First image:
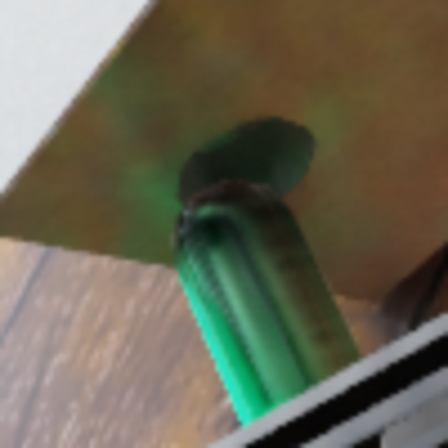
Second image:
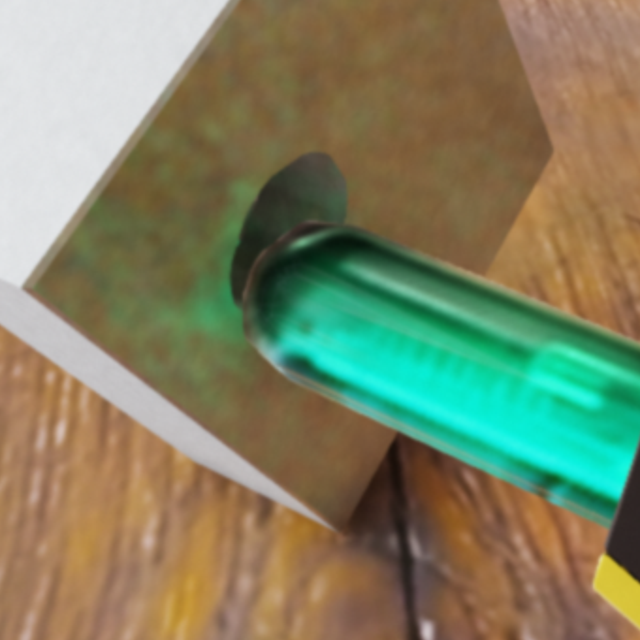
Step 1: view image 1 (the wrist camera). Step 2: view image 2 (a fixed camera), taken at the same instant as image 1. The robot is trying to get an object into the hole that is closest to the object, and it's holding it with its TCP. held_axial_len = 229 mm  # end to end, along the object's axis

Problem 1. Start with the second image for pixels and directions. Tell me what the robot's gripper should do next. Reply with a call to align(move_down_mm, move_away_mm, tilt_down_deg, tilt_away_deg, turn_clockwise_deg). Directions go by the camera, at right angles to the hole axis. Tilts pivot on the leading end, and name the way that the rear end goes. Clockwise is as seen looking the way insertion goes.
align(-5.1, 3.3, -1, -2, 0)

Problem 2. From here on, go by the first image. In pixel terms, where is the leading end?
(216,201)

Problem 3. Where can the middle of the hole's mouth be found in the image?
(246,170)

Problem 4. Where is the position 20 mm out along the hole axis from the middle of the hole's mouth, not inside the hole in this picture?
(297,283)

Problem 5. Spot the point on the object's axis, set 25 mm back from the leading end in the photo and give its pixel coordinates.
(282,345)

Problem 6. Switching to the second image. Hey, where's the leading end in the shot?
(268,277)

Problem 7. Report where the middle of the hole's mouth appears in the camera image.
(292,238)

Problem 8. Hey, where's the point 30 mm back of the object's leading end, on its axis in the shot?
(495,378)

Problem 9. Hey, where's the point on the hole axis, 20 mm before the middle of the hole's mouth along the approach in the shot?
(436,297)

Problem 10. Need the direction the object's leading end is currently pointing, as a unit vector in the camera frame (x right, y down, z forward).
[-0.89, -0.33, 0.31]

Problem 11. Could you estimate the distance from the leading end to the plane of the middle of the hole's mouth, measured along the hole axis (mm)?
1 mm

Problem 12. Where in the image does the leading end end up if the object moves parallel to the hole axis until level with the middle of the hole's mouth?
(259,273)

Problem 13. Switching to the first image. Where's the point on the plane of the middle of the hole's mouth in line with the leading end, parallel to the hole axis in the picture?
(213,194)

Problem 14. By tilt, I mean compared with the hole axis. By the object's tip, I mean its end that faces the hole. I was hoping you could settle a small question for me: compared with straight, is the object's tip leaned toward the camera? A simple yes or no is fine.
Yes

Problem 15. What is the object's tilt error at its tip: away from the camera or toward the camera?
The tip is off by 1.9° toward the camera.

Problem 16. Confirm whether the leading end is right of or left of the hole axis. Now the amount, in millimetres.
left, 6 mm

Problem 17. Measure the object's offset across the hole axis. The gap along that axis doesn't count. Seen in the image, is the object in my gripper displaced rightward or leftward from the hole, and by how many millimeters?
Leftward, 6 mm
